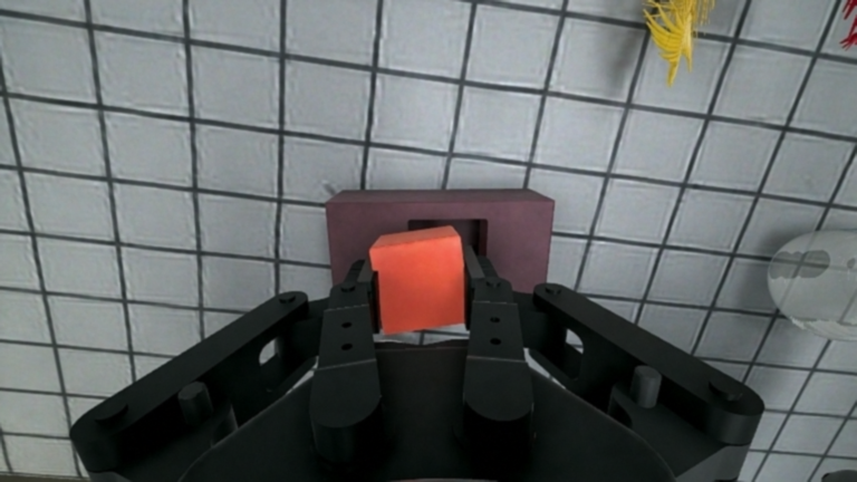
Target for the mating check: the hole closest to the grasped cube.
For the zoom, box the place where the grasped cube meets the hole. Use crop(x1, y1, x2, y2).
crop(310, 150, 560, 400)
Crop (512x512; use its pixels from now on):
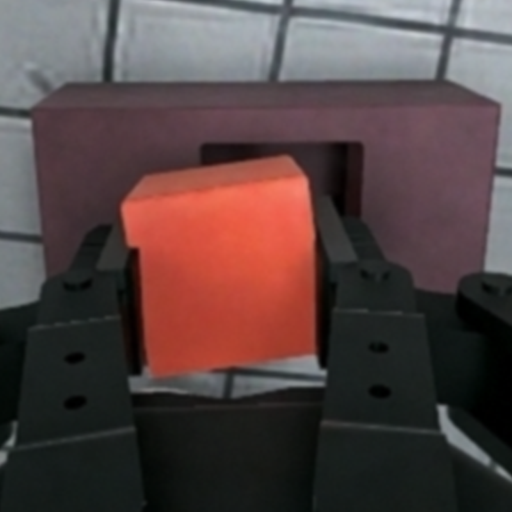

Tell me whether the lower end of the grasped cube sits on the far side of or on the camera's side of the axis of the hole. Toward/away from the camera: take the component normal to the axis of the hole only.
Far side
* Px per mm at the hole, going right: 4.1

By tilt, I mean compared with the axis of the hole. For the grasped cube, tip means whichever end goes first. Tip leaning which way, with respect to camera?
Away from the camera.

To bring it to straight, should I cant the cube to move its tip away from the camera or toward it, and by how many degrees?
Tip toward the camera, 8°

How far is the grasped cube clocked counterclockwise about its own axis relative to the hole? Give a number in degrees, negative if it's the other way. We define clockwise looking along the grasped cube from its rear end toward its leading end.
+8

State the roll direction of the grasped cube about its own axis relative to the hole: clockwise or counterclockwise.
Counterclockwise
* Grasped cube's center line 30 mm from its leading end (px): (227, 272)
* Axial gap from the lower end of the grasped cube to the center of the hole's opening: 4 mm
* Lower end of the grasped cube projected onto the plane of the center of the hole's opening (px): (227, 232)
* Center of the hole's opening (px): (280, 221)

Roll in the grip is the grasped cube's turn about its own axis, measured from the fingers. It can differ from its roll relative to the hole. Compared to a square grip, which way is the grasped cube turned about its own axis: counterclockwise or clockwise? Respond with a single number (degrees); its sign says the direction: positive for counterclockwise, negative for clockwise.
+7
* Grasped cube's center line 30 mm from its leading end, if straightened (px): (228, 292)
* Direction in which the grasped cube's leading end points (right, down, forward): [-0.02, -0.15, 0.99]
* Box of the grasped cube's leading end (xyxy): [141, 153, 310, 318]

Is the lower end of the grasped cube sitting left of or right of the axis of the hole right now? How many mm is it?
Left, 13 mm

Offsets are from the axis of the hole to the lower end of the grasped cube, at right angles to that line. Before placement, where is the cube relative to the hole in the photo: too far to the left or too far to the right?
It's too far to the left.
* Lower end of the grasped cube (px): (227, 237)
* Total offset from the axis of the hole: 13 mm
